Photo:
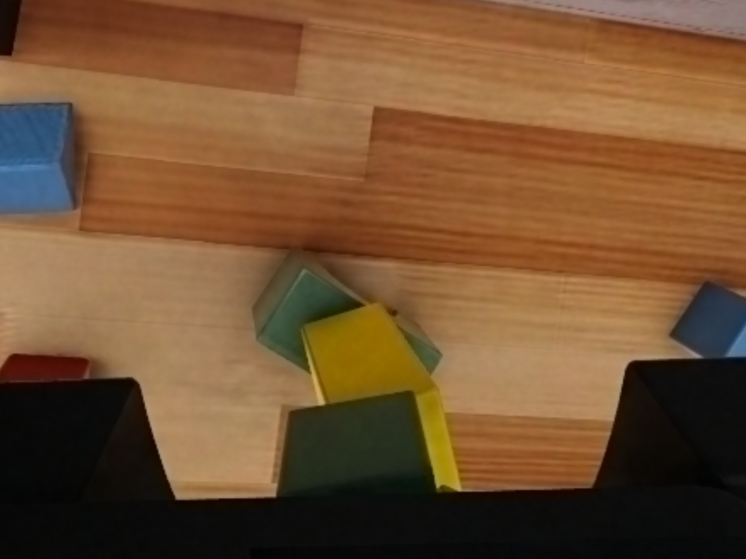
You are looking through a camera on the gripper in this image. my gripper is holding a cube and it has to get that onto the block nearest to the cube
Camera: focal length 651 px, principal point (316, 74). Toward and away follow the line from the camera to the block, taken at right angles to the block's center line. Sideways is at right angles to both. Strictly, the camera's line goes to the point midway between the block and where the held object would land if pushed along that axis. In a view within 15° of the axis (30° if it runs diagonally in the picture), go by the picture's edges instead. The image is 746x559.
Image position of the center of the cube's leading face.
(361, 460)
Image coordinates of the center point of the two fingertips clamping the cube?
(363, 506)
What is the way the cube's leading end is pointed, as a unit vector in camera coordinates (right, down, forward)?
[0.03, -0.02, 1.00]
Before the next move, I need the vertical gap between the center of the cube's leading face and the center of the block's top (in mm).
14.4 mm
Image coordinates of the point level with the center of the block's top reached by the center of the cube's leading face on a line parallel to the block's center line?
(349, 425)
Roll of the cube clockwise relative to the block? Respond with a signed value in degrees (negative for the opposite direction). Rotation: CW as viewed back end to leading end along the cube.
3
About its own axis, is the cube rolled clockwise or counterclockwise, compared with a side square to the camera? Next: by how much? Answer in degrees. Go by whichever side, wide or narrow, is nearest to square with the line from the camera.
Counterclockwise, 7°
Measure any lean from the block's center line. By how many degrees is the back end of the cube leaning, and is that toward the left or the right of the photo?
10°, toward the left.
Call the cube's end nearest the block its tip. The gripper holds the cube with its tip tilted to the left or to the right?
The tip is tilted to the right.
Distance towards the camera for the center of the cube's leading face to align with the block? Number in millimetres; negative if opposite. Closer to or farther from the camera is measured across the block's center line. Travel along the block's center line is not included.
-13.5
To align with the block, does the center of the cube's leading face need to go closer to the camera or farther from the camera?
Farther
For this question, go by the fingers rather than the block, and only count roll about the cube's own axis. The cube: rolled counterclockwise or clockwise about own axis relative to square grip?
Counterclockwise
